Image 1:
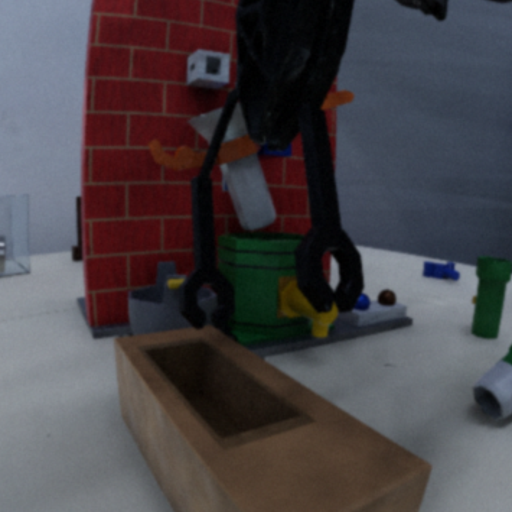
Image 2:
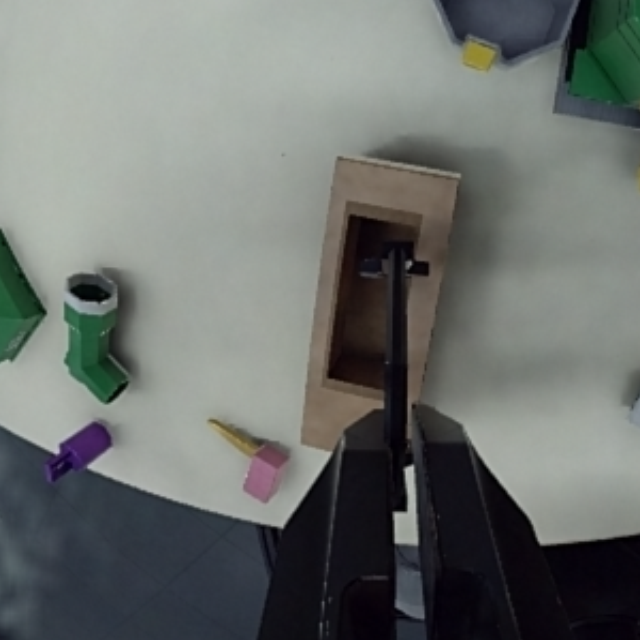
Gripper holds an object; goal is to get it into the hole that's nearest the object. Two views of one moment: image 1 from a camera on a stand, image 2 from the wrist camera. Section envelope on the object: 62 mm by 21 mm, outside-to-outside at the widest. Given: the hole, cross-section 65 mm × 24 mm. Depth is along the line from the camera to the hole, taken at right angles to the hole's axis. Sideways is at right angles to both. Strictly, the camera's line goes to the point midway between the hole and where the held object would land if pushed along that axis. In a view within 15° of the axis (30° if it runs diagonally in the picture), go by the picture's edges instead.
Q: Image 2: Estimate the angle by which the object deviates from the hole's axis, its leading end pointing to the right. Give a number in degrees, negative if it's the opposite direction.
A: 0

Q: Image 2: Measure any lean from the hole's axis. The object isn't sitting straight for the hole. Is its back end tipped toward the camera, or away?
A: Toward

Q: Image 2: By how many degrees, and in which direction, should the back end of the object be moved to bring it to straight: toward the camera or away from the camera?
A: 21°, away from the camera

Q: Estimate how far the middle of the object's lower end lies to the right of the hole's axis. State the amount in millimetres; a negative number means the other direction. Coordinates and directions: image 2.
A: +15

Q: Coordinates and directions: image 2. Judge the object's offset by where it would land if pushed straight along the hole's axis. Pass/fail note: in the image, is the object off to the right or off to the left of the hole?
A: Off to the right

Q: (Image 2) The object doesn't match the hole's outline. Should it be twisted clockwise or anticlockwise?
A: clockwise

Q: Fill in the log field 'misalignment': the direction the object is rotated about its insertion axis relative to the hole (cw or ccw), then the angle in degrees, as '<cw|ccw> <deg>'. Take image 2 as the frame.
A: ccw 8

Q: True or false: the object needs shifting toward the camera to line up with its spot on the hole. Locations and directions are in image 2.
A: True

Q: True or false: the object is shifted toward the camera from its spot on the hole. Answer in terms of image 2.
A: False

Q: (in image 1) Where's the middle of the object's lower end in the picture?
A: (261, 322)

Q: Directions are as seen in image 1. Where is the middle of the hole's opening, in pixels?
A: (209, 378)

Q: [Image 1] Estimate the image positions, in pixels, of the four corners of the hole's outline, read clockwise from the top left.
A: (144, 350), (202, 341), (301, 415), (221, 438)

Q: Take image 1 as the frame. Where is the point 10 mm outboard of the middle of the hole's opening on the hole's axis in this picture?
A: (209, 349)

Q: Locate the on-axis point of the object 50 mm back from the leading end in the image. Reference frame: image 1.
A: (249, 164)

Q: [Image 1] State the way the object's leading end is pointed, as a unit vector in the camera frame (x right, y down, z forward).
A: [0.07, 0.99, -0.09]

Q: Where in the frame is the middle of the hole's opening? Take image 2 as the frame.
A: (368, 307)

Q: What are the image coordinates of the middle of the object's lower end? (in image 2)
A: (391, 358)

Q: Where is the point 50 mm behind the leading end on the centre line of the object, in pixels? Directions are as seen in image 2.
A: (393, 378)

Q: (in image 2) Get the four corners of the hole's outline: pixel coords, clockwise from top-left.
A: (349, 213), (416, 226), (388, 391), (326, 377)

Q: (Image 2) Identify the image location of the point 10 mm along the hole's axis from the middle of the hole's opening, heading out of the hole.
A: (363, 316)

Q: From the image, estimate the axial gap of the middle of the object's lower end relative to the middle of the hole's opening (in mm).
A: 20 mm

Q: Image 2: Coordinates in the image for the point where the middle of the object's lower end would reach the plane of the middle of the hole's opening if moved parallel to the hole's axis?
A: (399, 337)

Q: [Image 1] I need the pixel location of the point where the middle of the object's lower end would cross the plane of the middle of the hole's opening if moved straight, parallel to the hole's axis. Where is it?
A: (258, 382)
